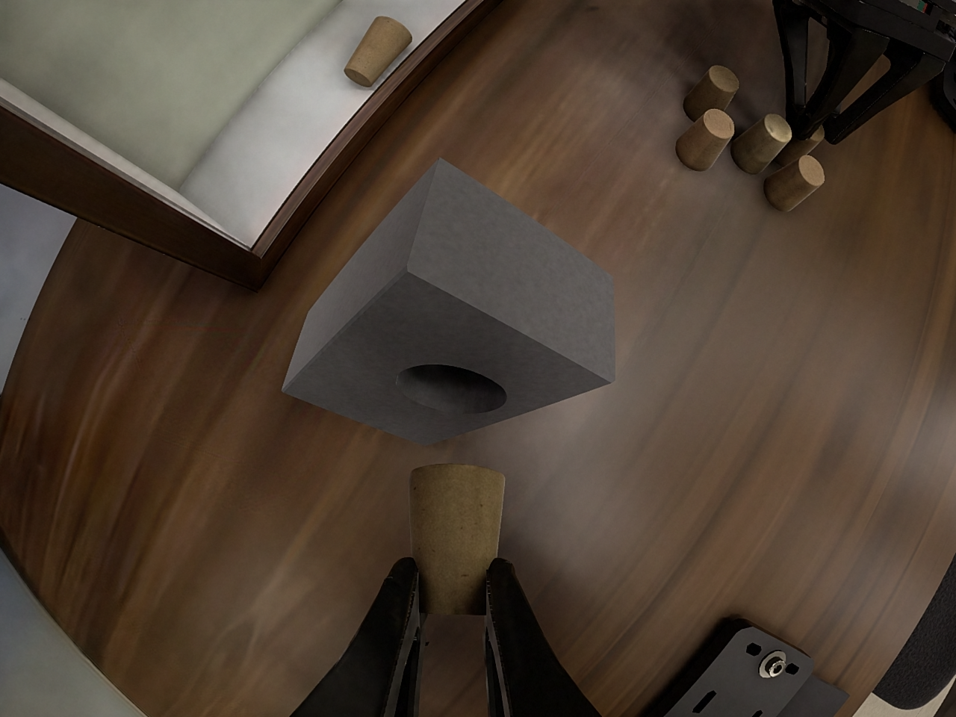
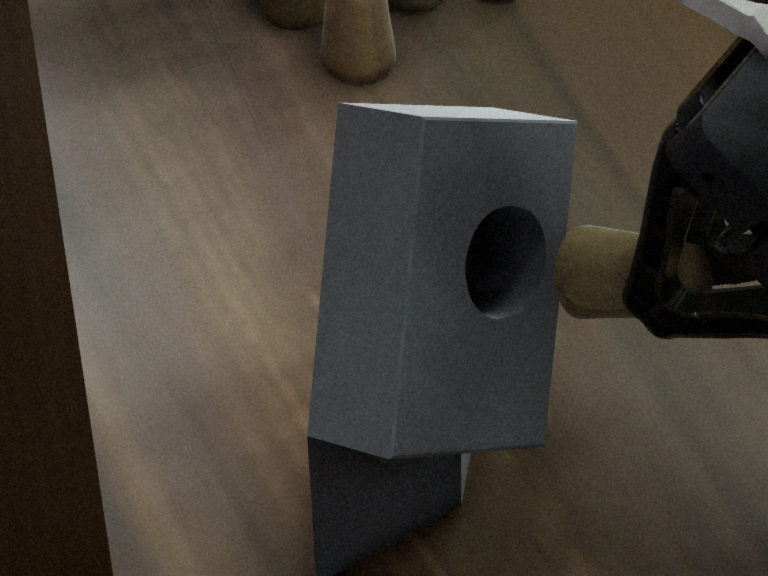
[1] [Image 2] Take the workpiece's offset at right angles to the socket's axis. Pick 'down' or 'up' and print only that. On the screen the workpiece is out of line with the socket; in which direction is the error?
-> up

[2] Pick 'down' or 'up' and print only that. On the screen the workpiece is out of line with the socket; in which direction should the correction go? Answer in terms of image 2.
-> down

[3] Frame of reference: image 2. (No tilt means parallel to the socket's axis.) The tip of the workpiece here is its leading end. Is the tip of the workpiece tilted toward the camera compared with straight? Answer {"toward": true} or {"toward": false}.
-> {"toward": true}

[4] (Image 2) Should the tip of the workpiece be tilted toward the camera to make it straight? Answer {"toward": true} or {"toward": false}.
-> {"toward": false}

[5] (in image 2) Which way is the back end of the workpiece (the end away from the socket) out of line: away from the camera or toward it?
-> Away from the camera

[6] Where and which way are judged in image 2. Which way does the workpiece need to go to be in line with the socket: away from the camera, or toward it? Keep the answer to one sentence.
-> It needs to go toward the camera.

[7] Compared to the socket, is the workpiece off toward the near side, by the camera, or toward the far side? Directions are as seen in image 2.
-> Toward the far side, 5 mm.

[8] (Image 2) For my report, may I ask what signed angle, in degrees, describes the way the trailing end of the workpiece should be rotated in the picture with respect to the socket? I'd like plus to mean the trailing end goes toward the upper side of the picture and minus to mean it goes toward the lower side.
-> -6°

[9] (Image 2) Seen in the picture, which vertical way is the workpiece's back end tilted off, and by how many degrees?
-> Up, 6°

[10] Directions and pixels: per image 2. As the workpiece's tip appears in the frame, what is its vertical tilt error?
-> Tip tilted down
